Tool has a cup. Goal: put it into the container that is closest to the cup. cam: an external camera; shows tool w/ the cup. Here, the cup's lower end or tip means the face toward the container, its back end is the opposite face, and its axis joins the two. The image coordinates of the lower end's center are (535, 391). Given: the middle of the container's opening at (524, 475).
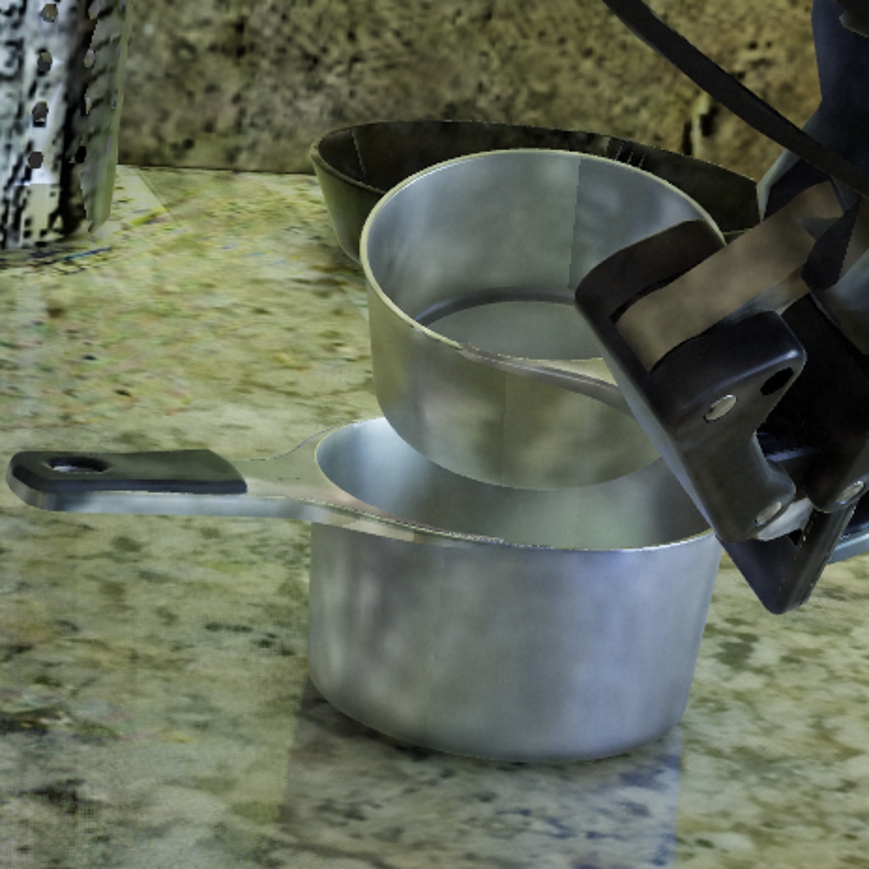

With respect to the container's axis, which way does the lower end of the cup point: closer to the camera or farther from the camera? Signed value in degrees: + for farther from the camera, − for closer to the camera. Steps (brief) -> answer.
If it were straight, the cup would be seen about 74° from end-on
It's seen about 52° from end-on
Its back end leans 74 - 52 = 22° closer to the camera, so its lower end points farther from the camera
Final answer: 22
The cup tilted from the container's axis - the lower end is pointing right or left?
right
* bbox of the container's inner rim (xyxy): [318, 411, 728, 547]
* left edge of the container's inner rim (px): (317, 448)
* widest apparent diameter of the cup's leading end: 319 px
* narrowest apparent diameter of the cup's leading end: 197 px
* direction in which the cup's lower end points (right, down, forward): [-0.09, 0.81, 0.58]
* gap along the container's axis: 18.2 mm
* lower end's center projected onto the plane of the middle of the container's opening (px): (524, 477)
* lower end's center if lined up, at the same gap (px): (535, 389)
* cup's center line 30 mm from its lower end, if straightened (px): (554, 247)
